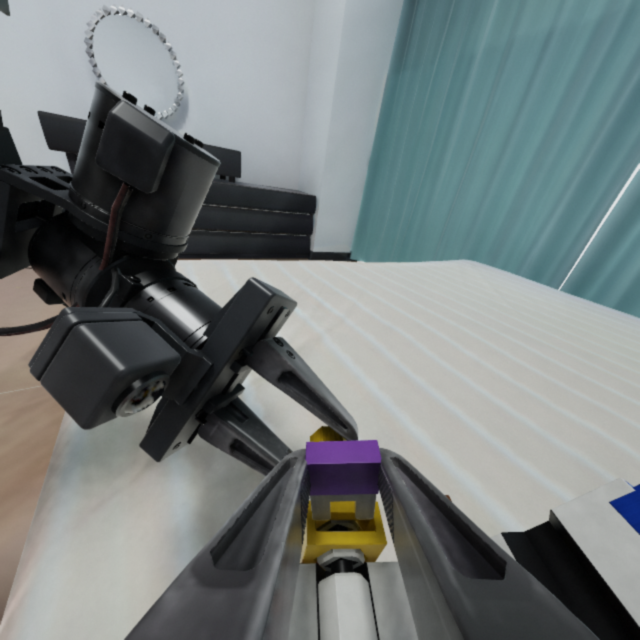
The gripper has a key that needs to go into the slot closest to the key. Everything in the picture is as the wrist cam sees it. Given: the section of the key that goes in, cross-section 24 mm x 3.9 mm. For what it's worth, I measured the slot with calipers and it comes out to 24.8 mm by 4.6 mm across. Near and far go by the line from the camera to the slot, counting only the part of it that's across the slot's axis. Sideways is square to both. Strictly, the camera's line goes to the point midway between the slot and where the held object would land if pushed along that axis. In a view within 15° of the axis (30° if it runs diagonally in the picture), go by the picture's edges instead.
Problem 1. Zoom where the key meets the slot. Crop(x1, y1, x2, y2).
crop(270, 440, 400, 570)
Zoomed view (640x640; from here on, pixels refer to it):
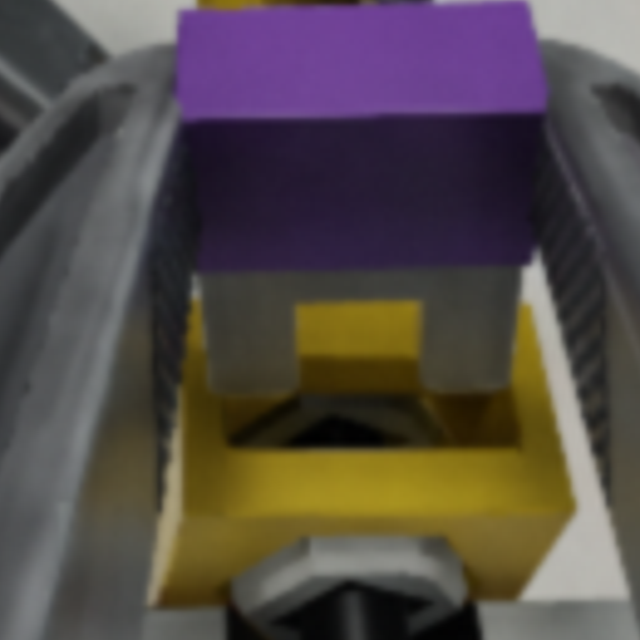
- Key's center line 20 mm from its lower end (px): (358, 246)
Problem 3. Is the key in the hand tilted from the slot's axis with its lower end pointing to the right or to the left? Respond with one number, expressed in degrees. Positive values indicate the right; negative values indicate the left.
10.3
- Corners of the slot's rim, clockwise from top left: (223, 357), (505, 360), (524, 450), (227, 451)
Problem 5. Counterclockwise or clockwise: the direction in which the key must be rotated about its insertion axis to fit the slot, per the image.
counterclockwise
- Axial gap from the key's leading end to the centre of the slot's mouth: 0.0032 m
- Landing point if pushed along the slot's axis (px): (350, 399)
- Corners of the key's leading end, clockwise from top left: (221, 365), (492, 359), (498, 397), (221, 404)
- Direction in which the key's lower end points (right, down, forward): [0.04, 0.88, 0.47]
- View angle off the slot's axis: 25.6°
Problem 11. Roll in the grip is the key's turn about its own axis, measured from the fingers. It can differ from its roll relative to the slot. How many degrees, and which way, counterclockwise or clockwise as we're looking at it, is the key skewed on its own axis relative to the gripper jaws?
2.1 degrees counterclockwise
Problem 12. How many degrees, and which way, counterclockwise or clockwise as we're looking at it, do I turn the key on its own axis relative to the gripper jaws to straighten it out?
2.1 degrees clockwise
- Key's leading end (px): (358, 381)
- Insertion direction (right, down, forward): [-0.16, 0.86, 0.48]
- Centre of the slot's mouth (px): (371, 403)
